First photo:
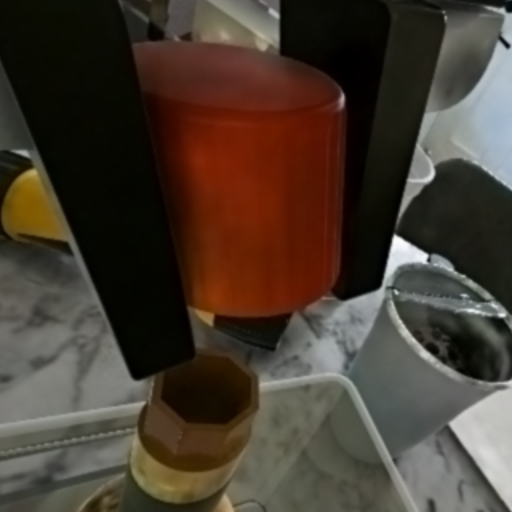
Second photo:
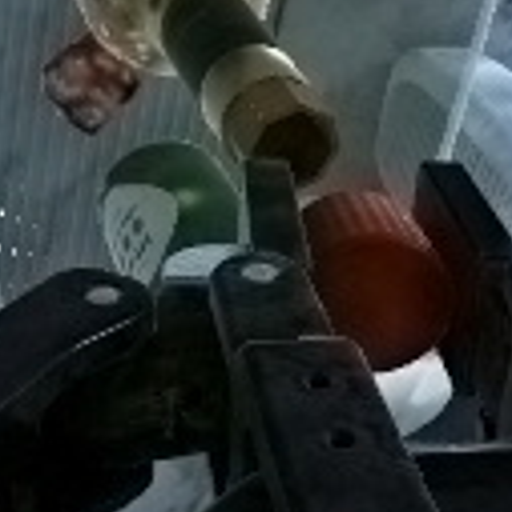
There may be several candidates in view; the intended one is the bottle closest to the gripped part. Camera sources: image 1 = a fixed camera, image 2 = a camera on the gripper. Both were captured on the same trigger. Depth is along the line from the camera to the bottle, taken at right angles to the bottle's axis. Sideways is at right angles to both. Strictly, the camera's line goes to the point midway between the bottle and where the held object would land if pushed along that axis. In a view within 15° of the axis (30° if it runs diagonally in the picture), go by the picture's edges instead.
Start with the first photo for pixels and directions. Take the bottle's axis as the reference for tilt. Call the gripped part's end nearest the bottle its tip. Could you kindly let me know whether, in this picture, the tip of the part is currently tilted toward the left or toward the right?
The tip is tilted toward the right.

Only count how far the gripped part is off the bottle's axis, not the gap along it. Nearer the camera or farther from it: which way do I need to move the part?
Farther from it.

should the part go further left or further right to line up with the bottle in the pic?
further right
